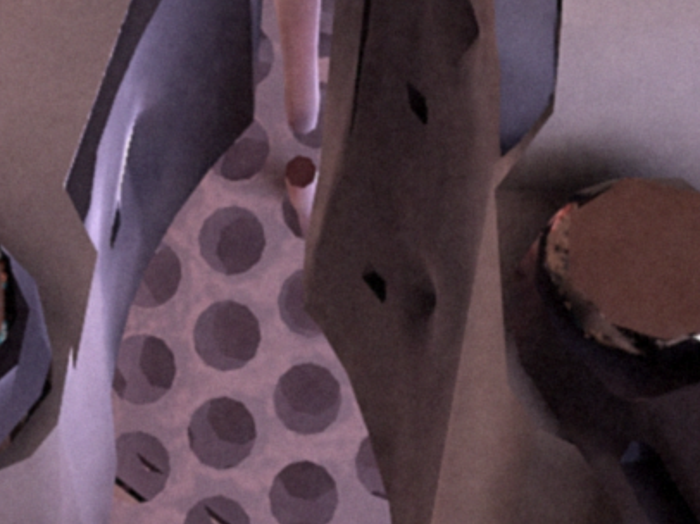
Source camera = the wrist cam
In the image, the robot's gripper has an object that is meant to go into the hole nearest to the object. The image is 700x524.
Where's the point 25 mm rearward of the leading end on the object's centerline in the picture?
(301, 84)

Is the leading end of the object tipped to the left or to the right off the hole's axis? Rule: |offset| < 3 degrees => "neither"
neither

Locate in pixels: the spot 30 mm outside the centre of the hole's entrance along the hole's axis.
(317, 91)

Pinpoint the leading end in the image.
(302, 118)

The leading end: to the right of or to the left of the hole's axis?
left

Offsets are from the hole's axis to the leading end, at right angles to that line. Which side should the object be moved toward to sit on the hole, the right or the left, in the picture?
right

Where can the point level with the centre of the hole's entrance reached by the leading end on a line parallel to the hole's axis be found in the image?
(305, 135)

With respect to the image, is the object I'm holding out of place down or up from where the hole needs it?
down

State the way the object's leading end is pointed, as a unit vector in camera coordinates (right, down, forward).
[0.02, 0.31, 0.95]

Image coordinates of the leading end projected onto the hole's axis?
(317, 96)

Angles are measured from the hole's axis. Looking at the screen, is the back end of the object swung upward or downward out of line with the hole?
upward

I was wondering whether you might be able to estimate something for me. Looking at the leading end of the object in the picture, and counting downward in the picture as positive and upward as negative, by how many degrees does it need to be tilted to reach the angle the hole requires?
-3°

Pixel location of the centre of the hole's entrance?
(319, 115)

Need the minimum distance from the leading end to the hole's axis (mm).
2.9 mm
